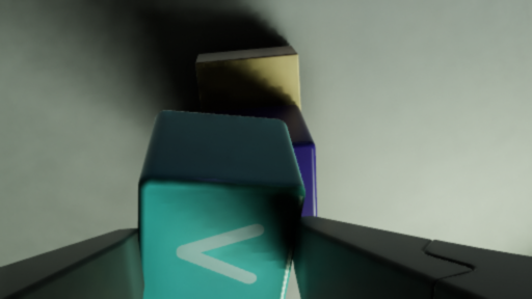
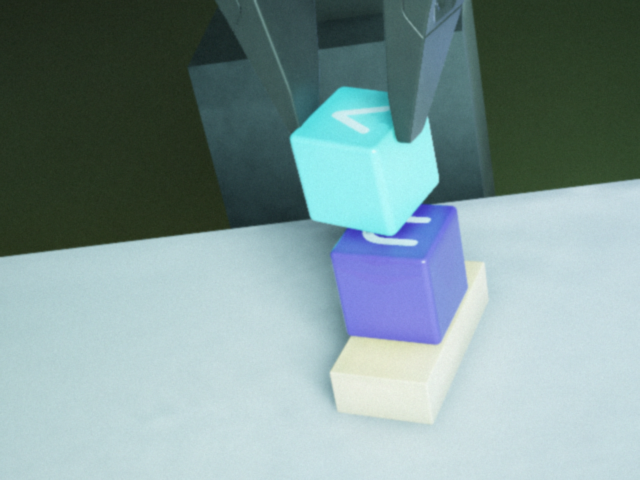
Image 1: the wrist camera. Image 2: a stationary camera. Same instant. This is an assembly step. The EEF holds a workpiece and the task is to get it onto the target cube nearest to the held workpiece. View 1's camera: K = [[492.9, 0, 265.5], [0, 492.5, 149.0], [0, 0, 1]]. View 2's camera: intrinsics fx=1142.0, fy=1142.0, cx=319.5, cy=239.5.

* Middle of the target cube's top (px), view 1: [259, 200]
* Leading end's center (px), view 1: [217, 168]
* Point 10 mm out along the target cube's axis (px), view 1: [262, 222]
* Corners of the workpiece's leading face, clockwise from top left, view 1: [155, 107], [287, 117], [270, 221], [153, 215]
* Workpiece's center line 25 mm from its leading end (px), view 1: [217, 235]
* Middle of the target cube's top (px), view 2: [393, 228]
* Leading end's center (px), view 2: [375, 201]
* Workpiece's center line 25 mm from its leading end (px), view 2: [359, 129]
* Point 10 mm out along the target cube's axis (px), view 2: [388, 198]
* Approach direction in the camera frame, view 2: [0.19, 0.84, 0.52]
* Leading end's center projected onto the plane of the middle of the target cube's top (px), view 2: [376, 206]
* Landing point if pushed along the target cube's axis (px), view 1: [217, 165]
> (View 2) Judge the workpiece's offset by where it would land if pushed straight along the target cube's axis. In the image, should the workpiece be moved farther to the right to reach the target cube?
Yes
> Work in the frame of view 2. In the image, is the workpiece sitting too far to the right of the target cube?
No
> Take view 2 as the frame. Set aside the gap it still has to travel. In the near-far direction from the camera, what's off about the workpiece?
It's too far from the camera.
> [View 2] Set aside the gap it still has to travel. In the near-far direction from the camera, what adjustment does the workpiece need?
Move it nearer the camera.
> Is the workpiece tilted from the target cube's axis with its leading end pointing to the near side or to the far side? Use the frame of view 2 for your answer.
Far side
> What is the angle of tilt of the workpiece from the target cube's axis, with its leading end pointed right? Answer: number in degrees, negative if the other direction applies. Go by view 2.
+1.5
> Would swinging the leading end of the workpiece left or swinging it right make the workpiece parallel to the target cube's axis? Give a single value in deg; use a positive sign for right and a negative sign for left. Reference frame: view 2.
-1.5
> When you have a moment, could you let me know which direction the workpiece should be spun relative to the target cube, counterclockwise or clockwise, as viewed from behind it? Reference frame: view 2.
Counterclockwise
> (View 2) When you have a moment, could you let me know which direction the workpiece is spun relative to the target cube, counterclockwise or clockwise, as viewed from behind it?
Clockwise
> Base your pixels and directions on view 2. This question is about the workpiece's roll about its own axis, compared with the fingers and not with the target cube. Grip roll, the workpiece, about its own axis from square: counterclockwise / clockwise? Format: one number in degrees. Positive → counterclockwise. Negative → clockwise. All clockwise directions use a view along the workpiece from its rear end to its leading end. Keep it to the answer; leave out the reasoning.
-7.9
